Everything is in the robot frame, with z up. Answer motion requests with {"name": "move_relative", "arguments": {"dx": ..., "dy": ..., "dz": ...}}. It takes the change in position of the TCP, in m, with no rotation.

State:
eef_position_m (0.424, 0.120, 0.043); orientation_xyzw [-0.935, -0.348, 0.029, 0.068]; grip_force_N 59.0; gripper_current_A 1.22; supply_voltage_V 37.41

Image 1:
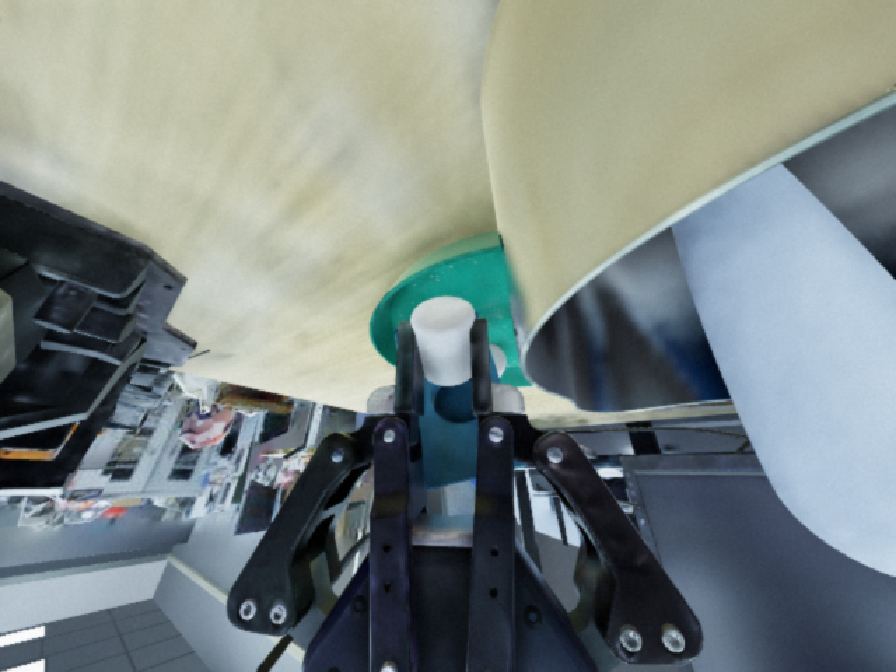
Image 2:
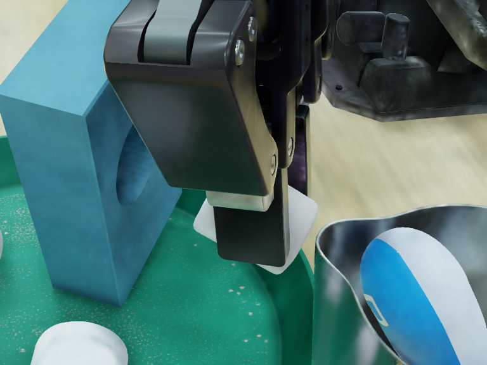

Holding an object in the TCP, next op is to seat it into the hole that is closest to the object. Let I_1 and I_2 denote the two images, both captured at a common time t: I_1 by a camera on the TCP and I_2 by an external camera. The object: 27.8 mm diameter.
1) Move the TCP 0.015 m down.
{"name": "move_relative", "arguments": {"dx": 0.000, "dy": 0.000, "dz": -0.015}}
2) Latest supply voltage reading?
37.41 V
